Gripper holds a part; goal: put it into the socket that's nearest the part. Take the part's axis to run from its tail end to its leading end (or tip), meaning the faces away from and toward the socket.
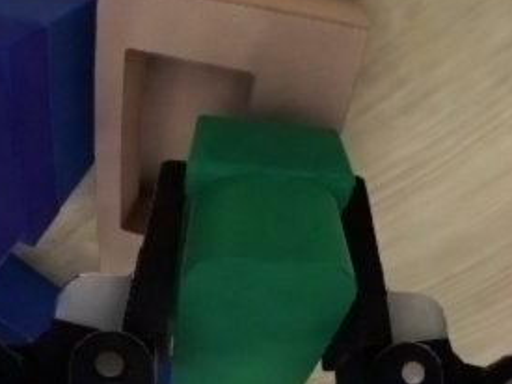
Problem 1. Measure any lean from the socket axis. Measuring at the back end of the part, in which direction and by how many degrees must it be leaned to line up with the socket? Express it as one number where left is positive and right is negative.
+7°
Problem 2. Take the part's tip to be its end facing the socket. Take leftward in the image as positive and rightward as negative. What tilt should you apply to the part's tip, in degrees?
-7°
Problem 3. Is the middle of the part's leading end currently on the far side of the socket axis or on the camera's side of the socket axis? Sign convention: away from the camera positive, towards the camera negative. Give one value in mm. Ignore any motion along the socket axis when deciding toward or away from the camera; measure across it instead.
+1.9
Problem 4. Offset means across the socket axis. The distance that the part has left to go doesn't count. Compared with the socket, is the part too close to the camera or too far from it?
Too far
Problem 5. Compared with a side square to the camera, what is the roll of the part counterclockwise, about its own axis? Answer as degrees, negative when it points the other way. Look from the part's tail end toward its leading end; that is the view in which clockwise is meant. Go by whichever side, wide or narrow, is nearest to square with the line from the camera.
-9
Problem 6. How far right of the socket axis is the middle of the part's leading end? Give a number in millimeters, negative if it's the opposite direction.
+23.1
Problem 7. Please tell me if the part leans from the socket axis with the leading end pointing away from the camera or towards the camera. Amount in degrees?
2° away
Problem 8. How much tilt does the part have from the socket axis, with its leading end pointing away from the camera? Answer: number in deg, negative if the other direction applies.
+2
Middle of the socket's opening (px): (176, 165)
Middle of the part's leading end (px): (248, 227)
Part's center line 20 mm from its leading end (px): (248, 287)
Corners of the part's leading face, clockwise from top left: (196, 112), (339, 128), (284, 303), (179, 293)
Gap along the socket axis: 13.7 mm
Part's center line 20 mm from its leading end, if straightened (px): (237, 287)
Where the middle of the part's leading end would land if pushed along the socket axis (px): (254, 194)
